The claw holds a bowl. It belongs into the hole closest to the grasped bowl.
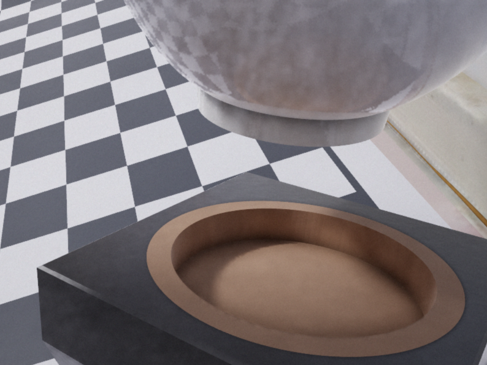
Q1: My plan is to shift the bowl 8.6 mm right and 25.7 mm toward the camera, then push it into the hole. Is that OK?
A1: No. Tilt the bowl's tail end 7° away from the camera, pivoting on its leading end. Then make that move, and guide it straight in.
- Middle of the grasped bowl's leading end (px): (289, 110)
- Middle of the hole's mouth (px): (299, 259)
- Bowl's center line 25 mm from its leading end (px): (304, 16)
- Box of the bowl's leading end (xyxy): [197, 82, 384, 148]
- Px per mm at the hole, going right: 3.9
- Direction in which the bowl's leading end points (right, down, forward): [-0.06, 0.84, 0.54]
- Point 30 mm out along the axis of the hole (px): (317, 147)
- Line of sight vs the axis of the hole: 63°
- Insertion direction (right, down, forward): [-0.06, 0.90, 0.44]
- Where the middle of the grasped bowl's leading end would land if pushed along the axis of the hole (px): (274, 216)
